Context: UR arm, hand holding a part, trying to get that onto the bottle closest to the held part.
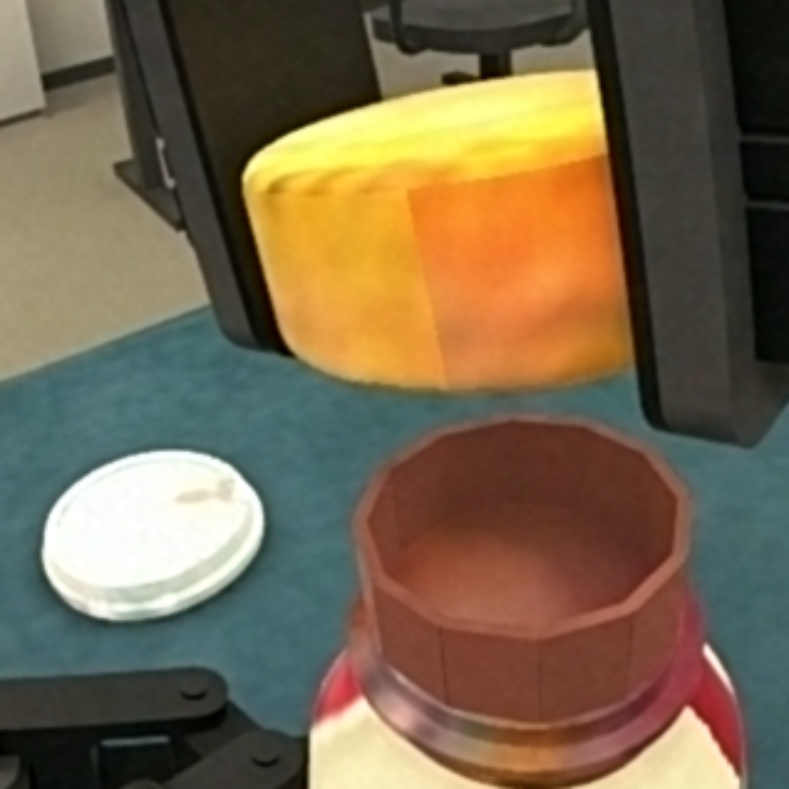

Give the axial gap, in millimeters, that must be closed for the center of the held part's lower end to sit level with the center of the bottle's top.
23.1 mm

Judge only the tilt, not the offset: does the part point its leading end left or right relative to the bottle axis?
Right

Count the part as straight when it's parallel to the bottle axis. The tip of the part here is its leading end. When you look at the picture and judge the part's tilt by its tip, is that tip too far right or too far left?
The tip is too far right.

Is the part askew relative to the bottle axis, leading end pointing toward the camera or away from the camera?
Toward

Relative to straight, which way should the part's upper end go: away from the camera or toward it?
Its upper end should go toward the camera.

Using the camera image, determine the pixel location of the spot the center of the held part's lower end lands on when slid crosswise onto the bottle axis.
(514, 301)

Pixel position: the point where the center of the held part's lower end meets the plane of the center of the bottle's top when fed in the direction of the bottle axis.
(522, 507)

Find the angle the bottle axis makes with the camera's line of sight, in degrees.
49°

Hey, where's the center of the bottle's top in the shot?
(522, 510)

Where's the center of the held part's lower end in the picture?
(514, 298)

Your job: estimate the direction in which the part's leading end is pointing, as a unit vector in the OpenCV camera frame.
[0.19, 0.92, 0.36]

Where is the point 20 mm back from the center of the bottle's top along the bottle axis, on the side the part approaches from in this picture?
(515, 333)

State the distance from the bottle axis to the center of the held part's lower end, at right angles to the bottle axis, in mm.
0.4 mm
